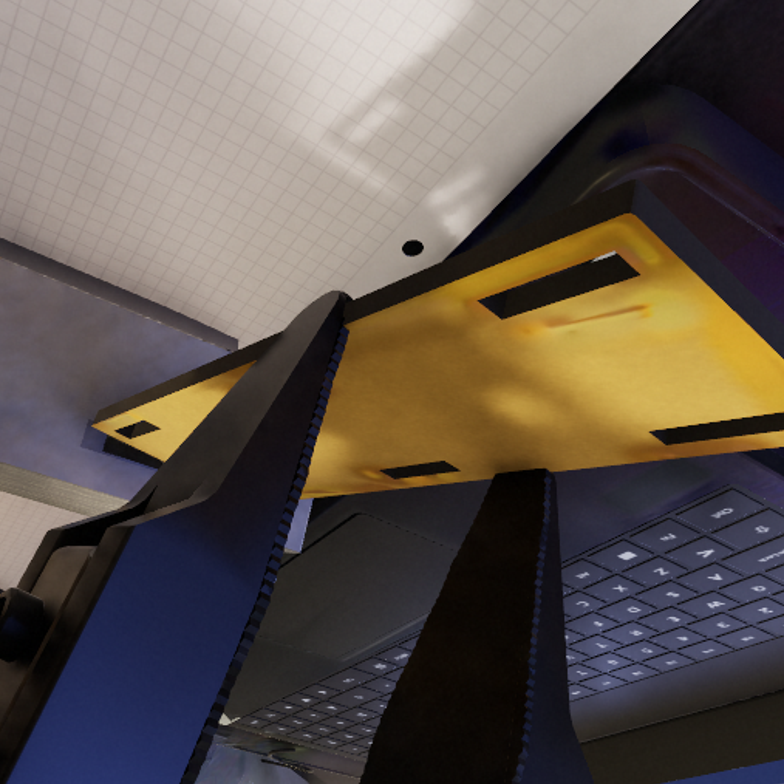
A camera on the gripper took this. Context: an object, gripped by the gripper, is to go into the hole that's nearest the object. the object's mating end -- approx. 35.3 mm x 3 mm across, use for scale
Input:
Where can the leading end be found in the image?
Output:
x=178, y=460
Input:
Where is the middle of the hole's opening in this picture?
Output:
x=195, y=469
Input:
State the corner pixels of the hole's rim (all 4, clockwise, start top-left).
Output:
x=109, y=428, x=279, y=486, x=274, y=506, x=102, y=451
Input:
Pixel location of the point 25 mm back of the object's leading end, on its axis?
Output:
x=248, y=443
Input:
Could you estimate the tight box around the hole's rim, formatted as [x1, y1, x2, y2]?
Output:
[102, 428, 279, 506]
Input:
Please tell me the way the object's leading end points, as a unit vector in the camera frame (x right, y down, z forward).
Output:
[-0.56, 0.15, 0.81]
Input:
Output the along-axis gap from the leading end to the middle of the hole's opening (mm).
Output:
5.7
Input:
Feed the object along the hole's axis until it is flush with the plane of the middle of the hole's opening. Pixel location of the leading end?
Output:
x=168, y=462
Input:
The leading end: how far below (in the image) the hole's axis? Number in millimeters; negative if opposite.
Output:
-2.4
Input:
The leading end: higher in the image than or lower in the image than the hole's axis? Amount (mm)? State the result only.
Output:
2.4 mm higher
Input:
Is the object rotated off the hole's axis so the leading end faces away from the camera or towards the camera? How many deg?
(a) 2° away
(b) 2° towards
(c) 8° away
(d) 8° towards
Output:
d
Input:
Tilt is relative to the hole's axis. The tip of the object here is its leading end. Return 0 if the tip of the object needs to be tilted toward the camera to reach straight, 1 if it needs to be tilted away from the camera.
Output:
1
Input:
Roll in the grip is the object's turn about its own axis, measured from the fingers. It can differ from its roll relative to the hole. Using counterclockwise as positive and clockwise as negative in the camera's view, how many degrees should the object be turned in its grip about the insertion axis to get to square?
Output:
-5°
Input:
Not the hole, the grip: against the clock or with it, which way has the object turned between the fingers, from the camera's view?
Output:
against
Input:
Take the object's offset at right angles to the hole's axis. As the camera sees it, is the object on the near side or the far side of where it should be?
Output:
the near side
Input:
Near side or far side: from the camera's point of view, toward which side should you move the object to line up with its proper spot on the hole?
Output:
Far side
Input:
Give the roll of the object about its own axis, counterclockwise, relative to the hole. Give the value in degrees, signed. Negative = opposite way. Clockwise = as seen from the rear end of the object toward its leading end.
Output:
-6
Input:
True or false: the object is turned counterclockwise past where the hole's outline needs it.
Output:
False
